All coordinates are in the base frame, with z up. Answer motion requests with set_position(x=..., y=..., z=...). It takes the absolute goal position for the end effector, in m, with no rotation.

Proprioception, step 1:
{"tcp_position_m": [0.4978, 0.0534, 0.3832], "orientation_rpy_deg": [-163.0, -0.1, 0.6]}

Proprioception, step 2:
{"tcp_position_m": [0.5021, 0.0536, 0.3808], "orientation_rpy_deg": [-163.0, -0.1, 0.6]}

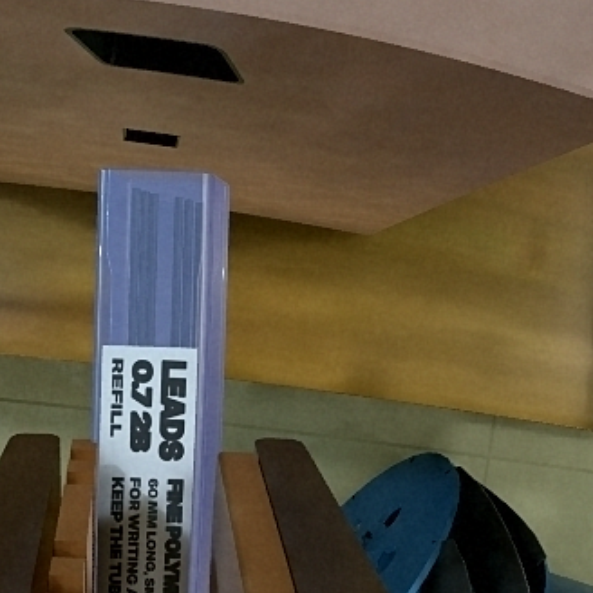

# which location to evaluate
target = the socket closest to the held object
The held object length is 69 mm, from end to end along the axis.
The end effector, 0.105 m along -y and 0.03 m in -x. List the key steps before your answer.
Now at [0.5021, 0.0536, 0.3808]
Move by [-0.0300, -0.1050, 0.0000]
x: 0.5021 - 0.0300 = 0.4721
y: 0.0536 - 0.1050 = -0.0514
z: 0.3808 + 0.0000 = 0.3808
Answer: set_position(x=0.4721, y=-0.0514, z=0.3808)

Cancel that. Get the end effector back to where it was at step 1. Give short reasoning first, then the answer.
Now at [0.5021, 0.0536, 0.3808]
Move by [-0.0043, -0.0002, 0.0024]
x: 0.5021 - 0.0043 = 0.4978
y: 0.0536 - 0.0002 = 0.0534
z: 0.3808 + 0.0024 = 0.3832
Answer: set_position(x=0.4978, y=0.0534, z=0.3832)
